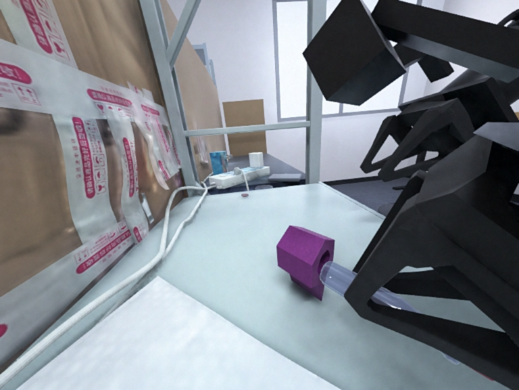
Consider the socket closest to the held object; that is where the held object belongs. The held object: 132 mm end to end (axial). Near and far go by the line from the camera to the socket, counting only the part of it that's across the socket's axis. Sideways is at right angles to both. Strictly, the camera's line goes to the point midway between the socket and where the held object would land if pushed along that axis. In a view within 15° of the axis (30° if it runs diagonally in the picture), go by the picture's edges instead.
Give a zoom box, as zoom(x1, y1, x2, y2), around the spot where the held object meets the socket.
zoom(280, 210, 410, 340)
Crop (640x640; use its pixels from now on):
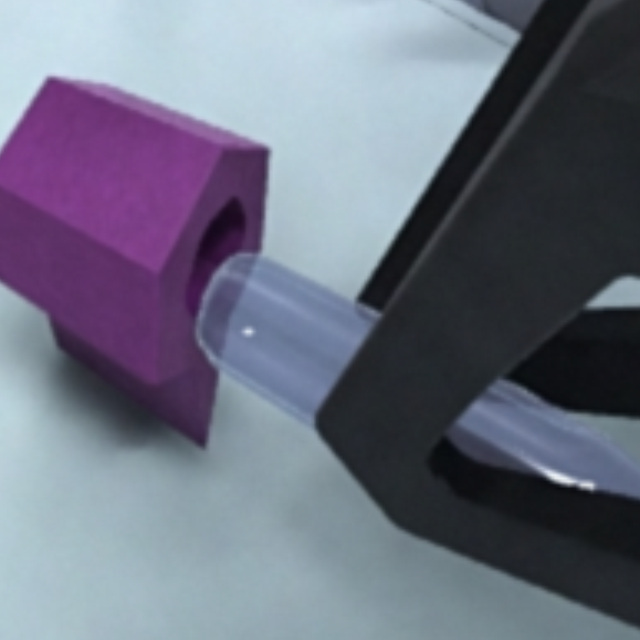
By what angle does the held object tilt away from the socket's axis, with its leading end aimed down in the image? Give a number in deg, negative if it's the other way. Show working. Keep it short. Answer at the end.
Leading end at [212, 296]
30 mm back along its center line: [430, 420]
If it were straight, that would be at [431, 416]
The difference has a component of 4.2 px down in the image
At about 7.95 px/mm, that's 4.2 / 7.95 = 0.5 mm
Its back end leans asin(0.5 / 30) = 1° that way, so its leading end points up in the image
Answer: -1
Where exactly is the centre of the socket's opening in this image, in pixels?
[217, 259]
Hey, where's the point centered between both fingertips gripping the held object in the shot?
[373, 403]
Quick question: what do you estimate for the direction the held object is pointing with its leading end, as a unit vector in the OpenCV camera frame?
[-0.67, -0.21, 0.71]
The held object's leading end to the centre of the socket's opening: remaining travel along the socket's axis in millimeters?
1.2 mm
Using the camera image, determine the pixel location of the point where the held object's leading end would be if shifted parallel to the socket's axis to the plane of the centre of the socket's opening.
[205, 292]
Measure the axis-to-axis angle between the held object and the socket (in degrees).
1 degree
